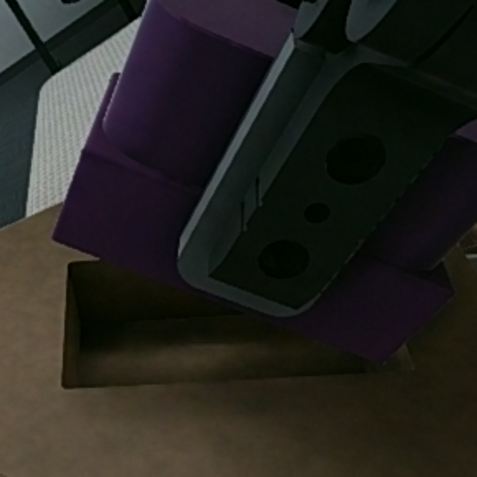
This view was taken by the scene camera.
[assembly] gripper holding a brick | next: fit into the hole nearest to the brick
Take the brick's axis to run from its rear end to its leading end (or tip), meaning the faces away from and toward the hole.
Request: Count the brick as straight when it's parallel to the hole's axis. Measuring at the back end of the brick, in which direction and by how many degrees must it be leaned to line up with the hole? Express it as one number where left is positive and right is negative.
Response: +23°

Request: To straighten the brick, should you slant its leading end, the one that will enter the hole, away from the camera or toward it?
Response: away

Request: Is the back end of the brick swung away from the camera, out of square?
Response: Yes

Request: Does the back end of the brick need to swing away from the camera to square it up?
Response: No

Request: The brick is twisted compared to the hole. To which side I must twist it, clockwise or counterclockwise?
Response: Counterclockwise

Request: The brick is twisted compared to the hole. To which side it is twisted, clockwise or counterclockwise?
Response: Clockwise
